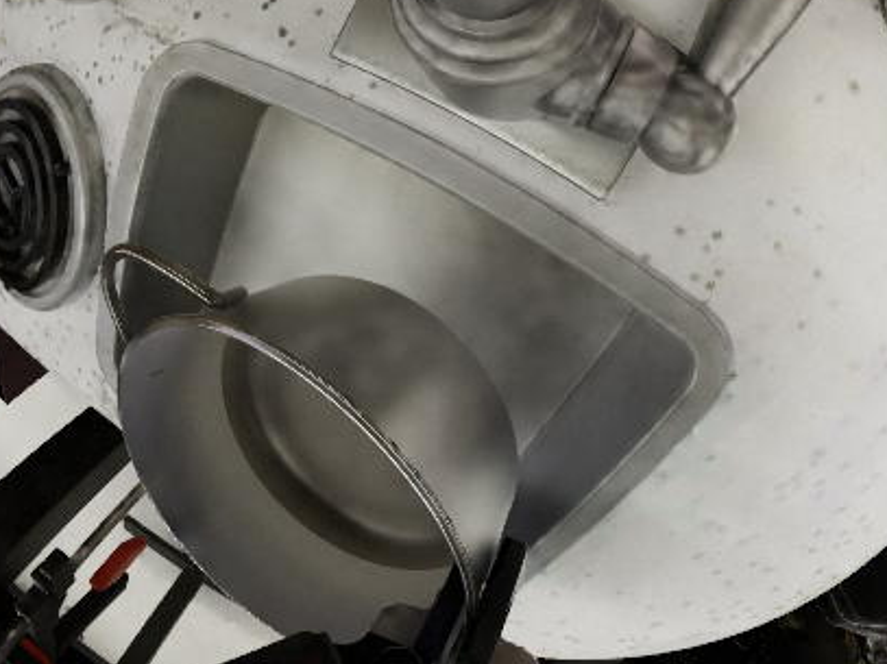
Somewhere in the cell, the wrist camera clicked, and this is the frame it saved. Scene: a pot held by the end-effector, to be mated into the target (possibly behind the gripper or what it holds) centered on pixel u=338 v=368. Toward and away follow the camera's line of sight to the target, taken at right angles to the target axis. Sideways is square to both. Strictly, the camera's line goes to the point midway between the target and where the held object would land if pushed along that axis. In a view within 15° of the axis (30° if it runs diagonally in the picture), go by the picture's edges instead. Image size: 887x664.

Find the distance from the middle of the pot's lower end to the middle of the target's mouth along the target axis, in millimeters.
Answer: 14.2
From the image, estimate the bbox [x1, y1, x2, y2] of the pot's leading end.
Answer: [260, 288, 504, 531]
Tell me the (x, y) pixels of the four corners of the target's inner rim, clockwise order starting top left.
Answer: (172,63), (712,361), (480,592), (111,373)
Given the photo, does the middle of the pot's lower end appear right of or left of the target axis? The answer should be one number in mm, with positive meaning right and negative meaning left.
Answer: 20.9
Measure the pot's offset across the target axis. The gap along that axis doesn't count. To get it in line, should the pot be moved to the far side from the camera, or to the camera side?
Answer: To the camera side, 3.0 mm.
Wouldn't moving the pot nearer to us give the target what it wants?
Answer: Yes
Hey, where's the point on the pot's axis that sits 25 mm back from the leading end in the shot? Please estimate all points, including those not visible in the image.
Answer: (329,462)
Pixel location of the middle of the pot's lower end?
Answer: (367,424)
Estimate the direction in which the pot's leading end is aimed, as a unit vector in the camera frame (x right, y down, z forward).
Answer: [0.42, -0.42, 0.80]
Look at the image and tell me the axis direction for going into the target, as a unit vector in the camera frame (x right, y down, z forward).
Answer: [0.22, -0.45, 0.86]
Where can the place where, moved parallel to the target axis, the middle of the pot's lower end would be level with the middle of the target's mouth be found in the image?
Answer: (379,404)
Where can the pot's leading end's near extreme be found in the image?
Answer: (439,325)
